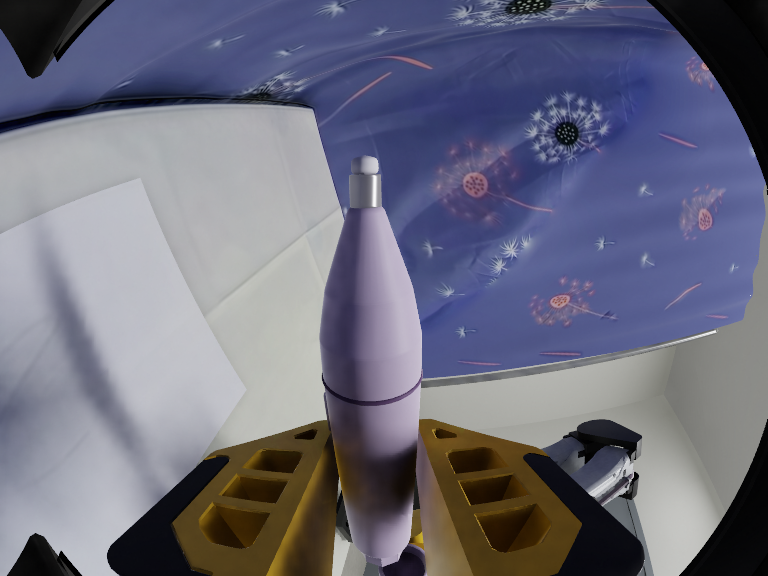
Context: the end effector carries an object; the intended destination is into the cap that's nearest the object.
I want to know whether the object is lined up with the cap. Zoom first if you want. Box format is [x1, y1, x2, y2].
[290, 416, 450, 576]
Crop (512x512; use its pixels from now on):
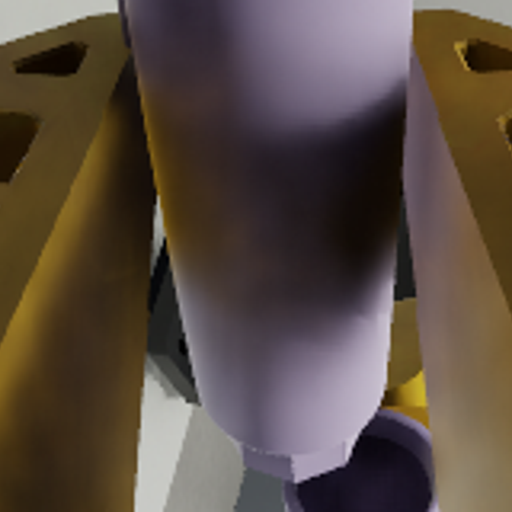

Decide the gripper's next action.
Swing the object's back end 10 degrees toward the bottom of the picture, pivoting on its leading end. Move the object 9.0 mm to the right and 6.0 mm toward the bottom of the picture. Then guide it straight in.

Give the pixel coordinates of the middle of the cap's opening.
(367, 477)

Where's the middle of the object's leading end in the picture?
(294, 425)

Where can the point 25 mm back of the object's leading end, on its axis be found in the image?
(288, 334)

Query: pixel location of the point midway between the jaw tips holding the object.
(271, 53)

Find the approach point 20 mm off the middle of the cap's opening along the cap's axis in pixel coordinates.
(373, 443)

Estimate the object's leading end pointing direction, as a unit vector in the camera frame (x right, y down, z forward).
[0.02, 0.94, 0.35]

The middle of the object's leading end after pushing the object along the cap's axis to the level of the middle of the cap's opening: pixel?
(295, 437)
